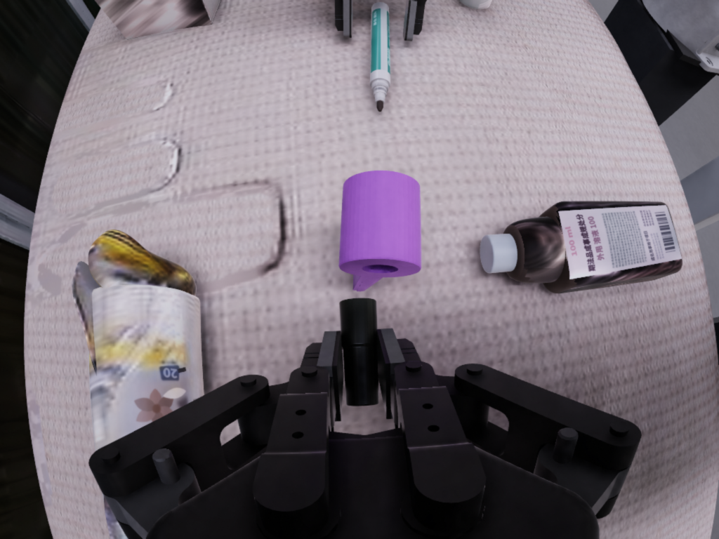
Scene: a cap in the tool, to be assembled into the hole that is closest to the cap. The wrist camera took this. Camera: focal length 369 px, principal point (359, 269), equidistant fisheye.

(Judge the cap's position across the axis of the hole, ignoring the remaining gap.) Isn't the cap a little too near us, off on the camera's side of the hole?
Yes
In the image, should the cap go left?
No
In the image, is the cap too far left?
Yes
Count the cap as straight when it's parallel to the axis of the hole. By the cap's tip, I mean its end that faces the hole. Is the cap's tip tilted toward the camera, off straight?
No.
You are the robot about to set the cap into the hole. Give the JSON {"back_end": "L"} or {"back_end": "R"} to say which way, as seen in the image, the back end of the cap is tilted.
{"back_end": "R"}
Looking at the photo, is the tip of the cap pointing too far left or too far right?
It's pointing too far left.
